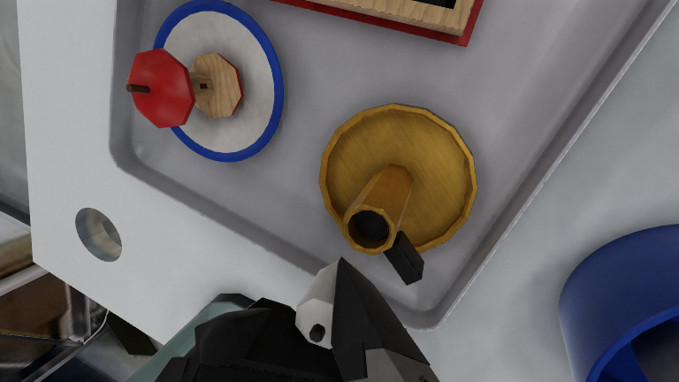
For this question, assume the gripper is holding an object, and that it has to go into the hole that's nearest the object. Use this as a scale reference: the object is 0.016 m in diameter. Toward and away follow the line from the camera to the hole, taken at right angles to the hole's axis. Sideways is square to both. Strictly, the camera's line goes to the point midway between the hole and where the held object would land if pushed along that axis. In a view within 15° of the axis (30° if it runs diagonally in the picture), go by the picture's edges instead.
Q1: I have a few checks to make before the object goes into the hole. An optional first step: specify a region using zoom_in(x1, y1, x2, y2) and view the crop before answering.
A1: zoom_in(270, 160, 460, 350)
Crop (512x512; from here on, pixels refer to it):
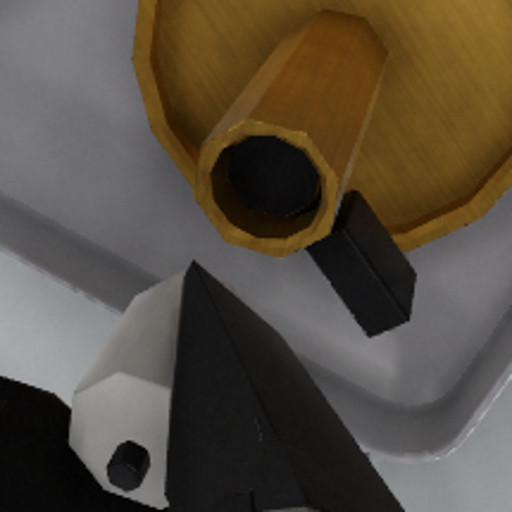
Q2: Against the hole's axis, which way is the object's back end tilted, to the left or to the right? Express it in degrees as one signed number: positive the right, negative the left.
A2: 1
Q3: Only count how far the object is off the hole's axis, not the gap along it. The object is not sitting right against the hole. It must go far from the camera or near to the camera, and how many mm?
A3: Near to the camera, by 2 mm.
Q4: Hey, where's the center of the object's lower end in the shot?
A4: (200, 322)
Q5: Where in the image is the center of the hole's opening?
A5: (264, 190)
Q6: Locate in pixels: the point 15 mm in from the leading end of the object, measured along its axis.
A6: (161, 399)
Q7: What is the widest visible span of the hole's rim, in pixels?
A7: 122
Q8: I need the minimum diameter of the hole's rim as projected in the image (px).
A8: 105
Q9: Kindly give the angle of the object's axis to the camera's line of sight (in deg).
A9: 38
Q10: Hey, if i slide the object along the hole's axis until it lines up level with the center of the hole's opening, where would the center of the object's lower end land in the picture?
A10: (262, 203)
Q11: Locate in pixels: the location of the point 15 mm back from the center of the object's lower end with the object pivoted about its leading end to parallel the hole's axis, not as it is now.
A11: (159, 399)
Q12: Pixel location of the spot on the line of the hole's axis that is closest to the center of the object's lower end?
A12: (201, 307)
